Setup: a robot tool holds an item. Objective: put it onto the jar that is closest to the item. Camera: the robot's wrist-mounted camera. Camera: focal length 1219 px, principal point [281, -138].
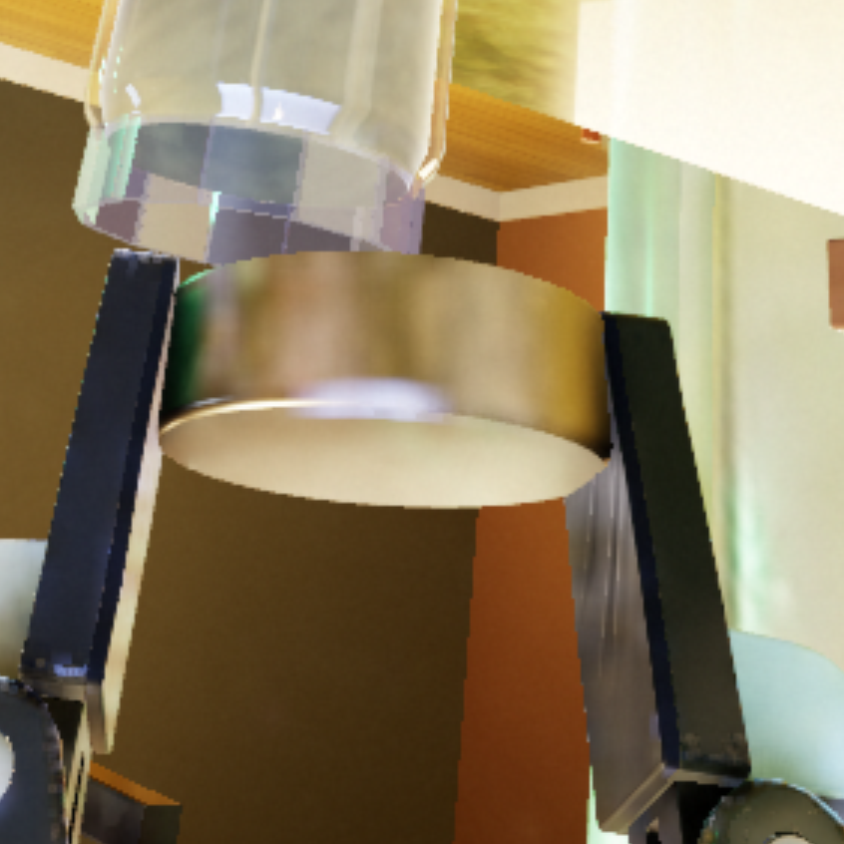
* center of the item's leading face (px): [381, 328]
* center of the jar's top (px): [243, 245]
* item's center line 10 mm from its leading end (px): [378, 432]
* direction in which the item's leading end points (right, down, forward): [0.07, -0.79, 0.61]
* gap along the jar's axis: 0.71 cm
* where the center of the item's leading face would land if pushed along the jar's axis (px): [388, 257]
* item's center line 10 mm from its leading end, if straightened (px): [369, 433]
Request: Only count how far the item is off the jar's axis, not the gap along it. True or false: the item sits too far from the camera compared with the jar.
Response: False
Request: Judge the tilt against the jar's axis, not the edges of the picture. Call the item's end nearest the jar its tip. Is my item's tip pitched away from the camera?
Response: Yes.
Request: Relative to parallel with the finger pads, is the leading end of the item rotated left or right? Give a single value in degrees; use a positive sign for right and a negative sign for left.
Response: -2
